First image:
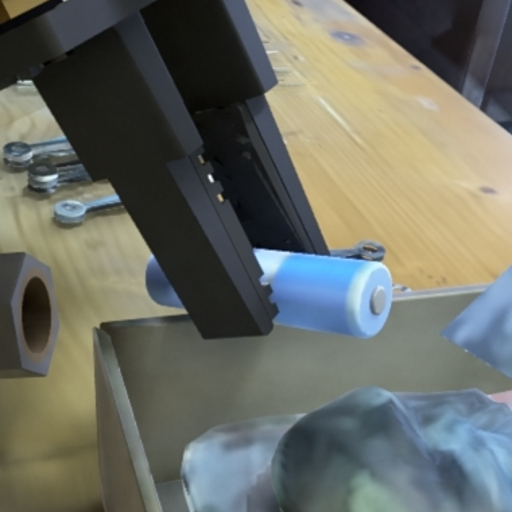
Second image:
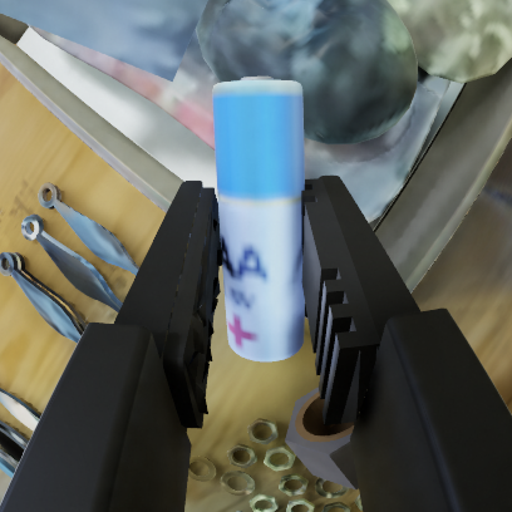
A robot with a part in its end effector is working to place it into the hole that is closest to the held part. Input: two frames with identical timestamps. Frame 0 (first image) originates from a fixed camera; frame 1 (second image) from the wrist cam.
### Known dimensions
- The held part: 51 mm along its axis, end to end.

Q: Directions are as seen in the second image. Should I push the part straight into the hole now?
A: No. Tilt the part's rear end 24.4° to the left and 12.5° further from the camera, pivoting on its leading end. Shift the part 4.8 mm to the right and 5.9 mm further from the camera. Then guide it straight in.

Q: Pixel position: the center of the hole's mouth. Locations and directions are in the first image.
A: [37, 315]

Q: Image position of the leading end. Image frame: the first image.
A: [165, 272]

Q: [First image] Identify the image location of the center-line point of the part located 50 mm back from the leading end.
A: [375, 302]

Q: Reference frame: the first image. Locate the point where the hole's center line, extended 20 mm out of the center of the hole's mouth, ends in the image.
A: [123, 310]

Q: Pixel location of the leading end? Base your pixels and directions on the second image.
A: [266, 343]

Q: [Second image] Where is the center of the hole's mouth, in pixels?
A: [335, 409]

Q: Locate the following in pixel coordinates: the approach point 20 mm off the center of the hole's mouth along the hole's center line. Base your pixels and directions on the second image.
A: [300, 354]

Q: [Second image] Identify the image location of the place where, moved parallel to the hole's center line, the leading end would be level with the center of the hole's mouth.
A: [327, 432]

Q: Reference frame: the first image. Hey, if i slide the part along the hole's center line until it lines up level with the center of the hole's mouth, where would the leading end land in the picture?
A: [33, 281]
